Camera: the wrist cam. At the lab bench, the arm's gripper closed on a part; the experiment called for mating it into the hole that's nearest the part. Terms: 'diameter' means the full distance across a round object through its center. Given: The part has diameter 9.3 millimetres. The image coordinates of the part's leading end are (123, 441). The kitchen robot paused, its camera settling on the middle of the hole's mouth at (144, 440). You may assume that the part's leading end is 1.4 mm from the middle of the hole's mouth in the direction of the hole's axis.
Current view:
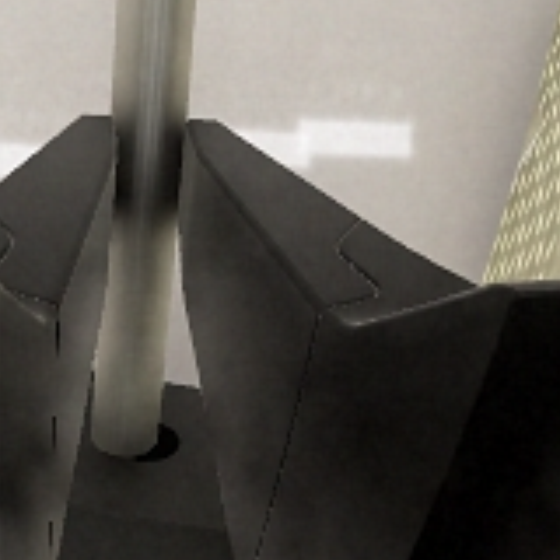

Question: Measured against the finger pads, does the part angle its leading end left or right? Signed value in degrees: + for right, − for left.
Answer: 0
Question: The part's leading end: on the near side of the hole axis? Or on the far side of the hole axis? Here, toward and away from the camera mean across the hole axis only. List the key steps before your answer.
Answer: Leading end at (123, 441), hole at (144, 440)
Gap along the axis ≈ 1.4 mm
Pushed straight in, it lands at (122, 449)
Its miss has a component of 10.6 px to the near side
Scale that way ≈ 3.98 px/mm
Offset = 10.6 / 3.98 = 2.7 mm
=> Near side
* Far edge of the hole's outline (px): (145, 420)
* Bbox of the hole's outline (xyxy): [107, 420, 180, 461]
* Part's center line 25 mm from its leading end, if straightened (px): (137, 289)
